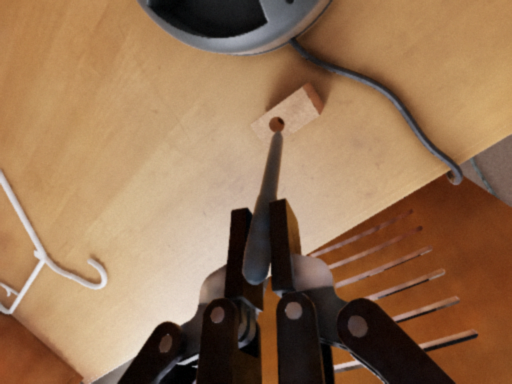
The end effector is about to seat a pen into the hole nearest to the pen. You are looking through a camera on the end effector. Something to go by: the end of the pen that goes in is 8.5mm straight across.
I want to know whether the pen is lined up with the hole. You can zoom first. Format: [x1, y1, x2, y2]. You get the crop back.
[230, 70, 330, 170]
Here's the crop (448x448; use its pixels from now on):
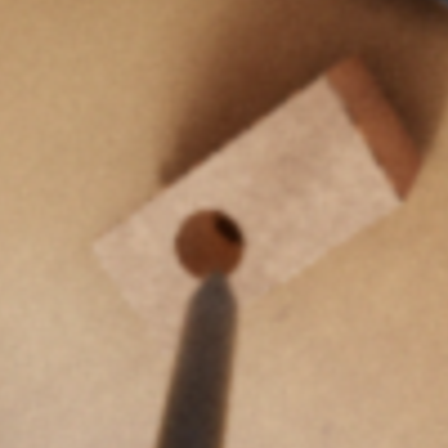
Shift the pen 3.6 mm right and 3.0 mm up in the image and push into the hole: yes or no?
No. That move goes the wrong way. Tilt the pen's rear end 8.8° left and 7.0° up in the image, pivoting on its leading end. Move the pen 3.6 mm left and 3.0 mm up in the image. Then push it straight in.
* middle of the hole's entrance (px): [209, 245]
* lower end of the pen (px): [218, 276]
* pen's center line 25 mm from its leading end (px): [208, 334]
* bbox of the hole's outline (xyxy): [174, 209, 244, 281]
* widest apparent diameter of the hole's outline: 72 px
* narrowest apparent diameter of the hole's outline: 69 px
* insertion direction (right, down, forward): [0.28, -0.40, 0.87]
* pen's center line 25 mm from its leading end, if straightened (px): [183, 313]
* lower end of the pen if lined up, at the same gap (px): [197, 256]
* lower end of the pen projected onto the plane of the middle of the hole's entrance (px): [229, 264]
